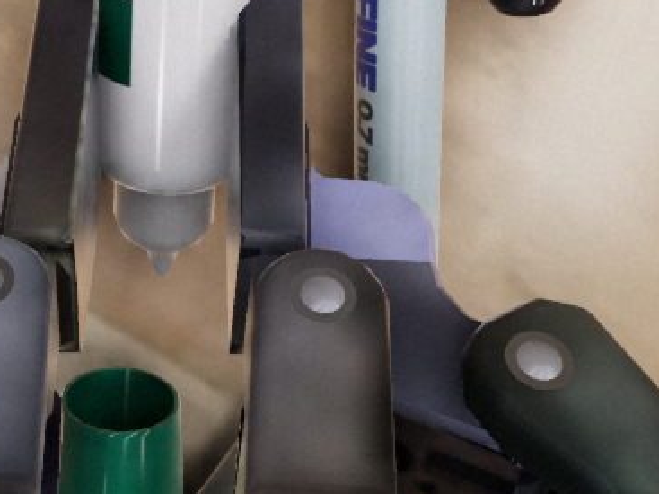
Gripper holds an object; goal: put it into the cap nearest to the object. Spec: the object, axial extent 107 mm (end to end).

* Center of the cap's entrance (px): (120,399)
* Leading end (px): (161,273)
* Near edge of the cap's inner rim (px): (117,432)
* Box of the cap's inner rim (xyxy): [65, 369, 175, 431]
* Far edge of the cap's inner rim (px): (123,369)
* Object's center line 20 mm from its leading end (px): (170,127)
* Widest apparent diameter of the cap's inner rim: 109 px
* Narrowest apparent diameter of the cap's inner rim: 62 px
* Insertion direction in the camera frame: [-0.08, 0.94, 0.34]
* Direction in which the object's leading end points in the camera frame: [-0.07, 0.90, 0.42]
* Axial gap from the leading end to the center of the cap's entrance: 20 mm
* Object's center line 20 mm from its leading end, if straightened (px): (172,120)
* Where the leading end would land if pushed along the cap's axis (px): (151,414)

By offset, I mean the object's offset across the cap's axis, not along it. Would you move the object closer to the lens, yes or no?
No

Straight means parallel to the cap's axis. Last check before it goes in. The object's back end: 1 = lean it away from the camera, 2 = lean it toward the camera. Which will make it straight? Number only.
1

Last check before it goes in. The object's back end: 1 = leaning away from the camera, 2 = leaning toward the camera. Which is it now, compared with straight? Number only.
2

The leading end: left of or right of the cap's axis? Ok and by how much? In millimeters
4 mm right
